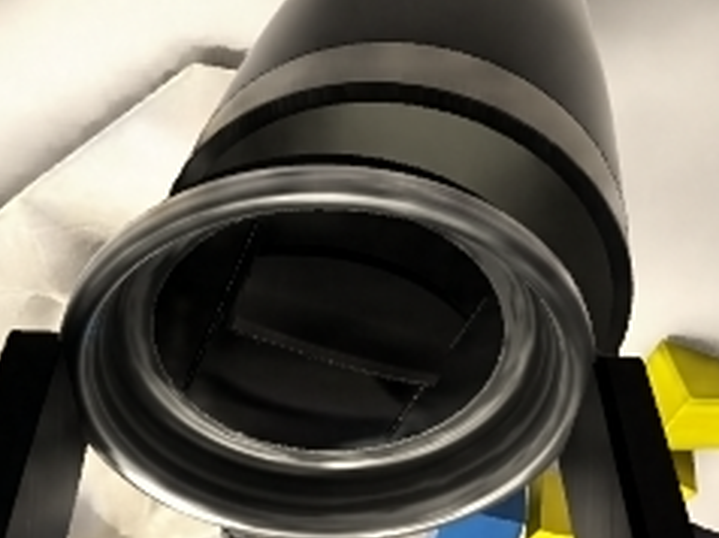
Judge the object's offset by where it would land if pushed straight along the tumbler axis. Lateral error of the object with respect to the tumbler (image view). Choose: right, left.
Left
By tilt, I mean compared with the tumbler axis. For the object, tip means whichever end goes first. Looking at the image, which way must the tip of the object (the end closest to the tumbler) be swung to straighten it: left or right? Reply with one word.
right
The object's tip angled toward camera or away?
toward
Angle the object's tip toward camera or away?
away
